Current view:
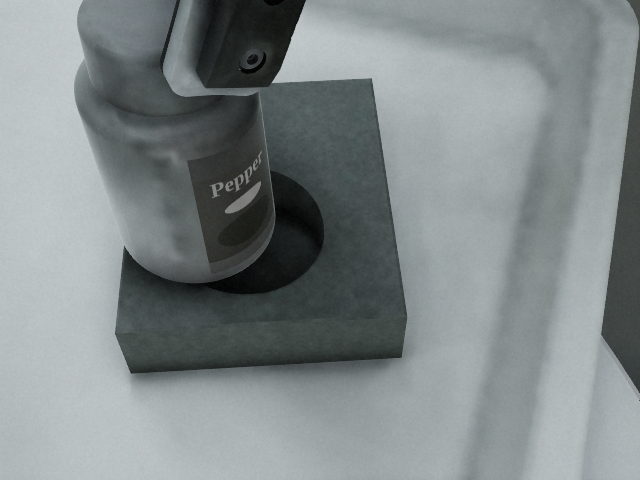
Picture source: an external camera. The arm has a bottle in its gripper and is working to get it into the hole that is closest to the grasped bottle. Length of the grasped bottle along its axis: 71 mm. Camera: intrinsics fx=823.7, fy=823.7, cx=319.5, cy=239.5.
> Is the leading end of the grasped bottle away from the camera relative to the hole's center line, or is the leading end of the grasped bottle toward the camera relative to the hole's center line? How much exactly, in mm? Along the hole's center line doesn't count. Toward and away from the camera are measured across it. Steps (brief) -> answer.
Leading end at [198, 221], hole at [245, 226]
Gap along the axis ≈ 0.9 mm
Pushed straight in, it lands at [198, 223]
Its miss has a component of 11.0 px away from the camera
Scale that way ≈ 2.85 px/mm
Offset = 11.0 / 2.85 = 3.9 mm
=> away, 3.9 mm

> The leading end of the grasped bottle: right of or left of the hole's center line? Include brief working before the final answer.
Leading end at [198, 221], hole at [245, 226]
Gap along the axis ≈ 0.9 mm
Pushed straight in, it lands at [198, 223]
Its miss has a component of 45.3 px left
Scale that way ≈ 3.69 px/mm
Offset = 45.3 / 3.69 = 12.3 mm
=> left

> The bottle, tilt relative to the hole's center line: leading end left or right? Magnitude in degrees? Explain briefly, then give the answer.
Leading end at [198, 221]
50 mm back along its center line: [171, 84]
If it were straight, that would be at [170, 82]
The difference has a component of 1.1 px right
At about 4.51 px/mm, that's 1.1 / 4.51 = 0.2 mm
Its rear end leans asin(0.2 / 50) = 0° that way
=> 0°

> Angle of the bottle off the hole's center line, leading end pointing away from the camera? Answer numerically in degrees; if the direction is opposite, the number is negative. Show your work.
Leading end at [198, 221]
50 mm back along its center line: [171, 84]
If it were straight, that would be at [170, 82]
The difference has a component of 2.2 px toward the camera
At about 3.0 px/mm, that's 2.2 / 3.0 = 0.7 mm
Its rear end leans asin(0.7 / 50) = 1° that way, so its leading end points away from the camera
=> +1
